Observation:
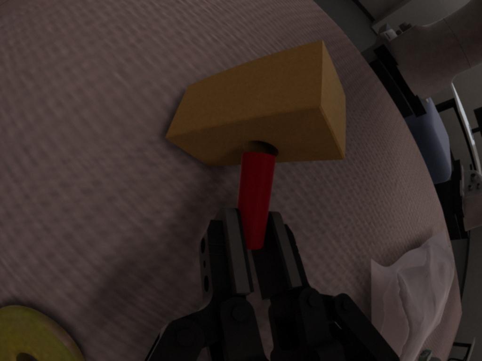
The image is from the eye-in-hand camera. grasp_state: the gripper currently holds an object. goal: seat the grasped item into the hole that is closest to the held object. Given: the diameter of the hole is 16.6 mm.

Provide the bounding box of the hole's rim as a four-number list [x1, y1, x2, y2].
[242, 140, 278, 158]

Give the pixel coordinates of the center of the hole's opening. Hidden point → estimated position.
(260,149)

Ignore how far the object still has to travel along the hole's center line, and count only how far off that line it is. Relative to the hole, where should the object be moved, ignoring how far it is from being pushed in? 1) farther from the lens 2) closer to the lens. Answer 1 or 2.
1

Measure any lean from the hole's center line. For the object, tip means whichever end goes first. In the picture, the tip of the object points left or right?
left

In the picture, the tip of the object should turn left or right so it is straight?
right

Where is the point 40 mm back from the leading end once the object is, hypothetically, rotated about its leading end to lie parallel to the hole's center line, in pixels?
(237,246)

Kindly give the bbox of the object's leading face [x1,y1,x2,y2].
[242, 151, 275, 158]

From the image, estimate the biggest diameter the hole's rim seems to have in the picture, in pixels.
36 px

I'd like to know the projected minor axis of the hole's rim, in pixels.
16 px

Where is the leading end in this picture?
(259,155)

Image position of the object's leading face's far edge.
(257,158)

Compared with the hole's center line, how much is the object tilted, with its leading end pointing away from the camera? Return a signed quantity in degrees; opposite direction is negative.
-15

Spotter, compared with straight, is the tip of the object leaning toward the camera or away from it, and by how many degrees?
Toward the camera, 15°

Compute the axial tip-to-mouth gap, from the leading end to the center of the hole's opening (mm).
4.0 mm

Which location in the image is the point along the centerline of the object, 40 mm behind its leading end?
(248,245)
